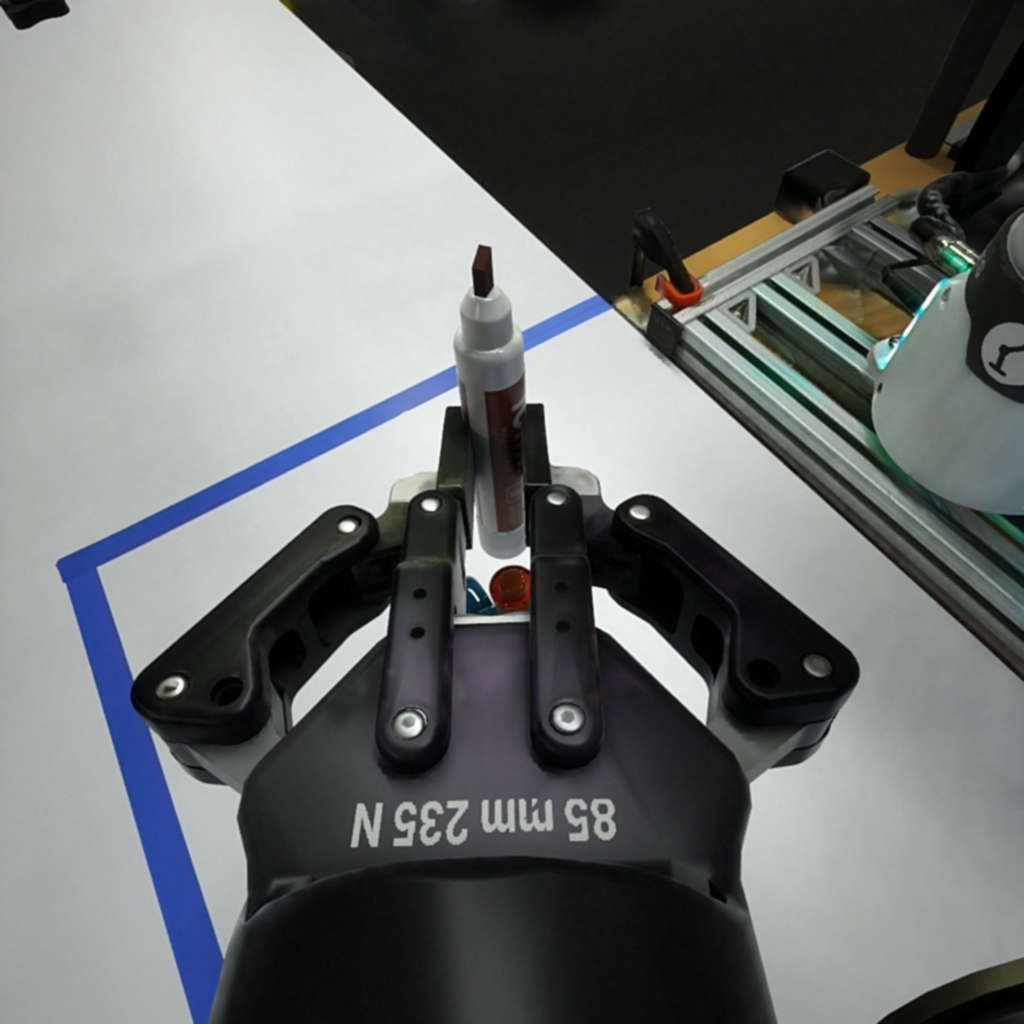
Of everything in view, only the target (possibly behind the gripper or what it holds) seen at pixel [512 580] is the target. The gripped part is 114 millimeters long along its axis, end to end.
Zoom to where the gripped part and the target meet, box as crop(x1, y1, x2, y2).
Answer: crop(450, 460, 610, 620)
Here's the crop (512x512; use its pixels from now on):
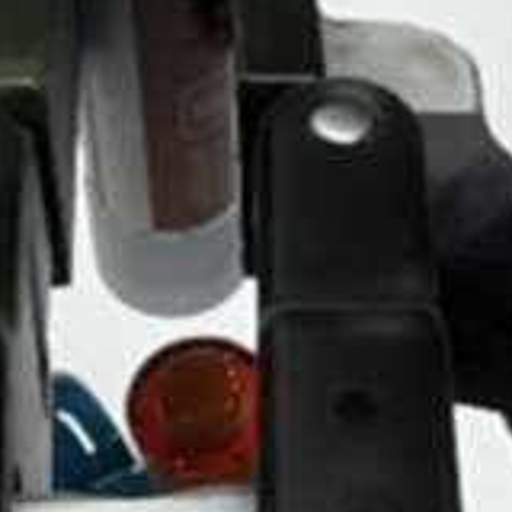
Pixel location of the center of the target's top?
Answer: [200, 385]
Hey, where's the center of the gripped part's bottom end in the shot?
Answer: [174, 250]
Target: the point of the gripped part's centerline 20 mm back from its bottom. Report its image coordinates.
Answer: [166, 147]
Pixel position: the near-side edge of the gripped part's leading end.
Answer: [183, 319]
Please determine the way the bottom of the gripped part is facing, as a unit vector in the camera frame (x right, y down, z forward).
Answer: [0.04, 0.57, 0.82]
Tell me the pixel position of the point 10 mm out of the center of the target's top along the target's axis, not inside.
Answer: [195, 348]
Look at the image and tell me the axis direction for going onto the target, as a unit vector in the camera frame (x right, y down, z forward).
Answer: [0.05, 0.51, 0.86]
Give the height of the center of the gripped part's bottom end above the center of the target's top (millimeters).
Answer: 18.7
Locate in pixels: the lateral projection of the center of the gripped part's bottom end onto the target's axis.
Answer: [190, 313]
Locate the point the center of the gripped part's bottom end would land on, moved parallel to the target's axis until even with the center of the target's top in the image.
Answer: [184, 325]
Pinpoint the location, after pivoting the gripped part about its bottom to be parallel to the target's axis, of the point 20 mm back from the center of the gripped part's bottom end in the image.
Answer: [162, 157]
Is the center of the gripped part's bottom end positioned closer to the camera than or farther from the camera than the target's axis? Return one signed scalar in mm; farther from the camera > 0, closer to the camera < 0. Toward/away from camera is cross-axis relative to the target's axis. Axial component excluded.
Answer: 8.1
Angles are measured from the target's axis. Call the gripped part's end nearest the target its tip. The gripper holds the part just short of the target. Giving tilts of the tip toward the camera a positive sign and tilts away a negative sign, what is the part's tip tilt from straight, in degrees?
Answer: +3.7°
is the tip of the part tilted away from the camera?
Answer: no
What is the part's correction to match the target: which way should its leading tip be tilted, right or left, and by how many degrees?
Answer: Right, 1.5 degrees
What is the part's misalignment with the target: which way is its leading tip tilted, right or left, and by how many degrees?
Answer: Left, 1.5 degrees
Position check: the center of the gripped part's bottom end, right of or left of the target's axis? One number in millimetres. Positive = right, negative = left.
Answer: -0.9
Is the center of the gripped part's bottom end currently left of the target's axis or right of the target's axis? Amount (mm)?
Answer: 0.9 mm left
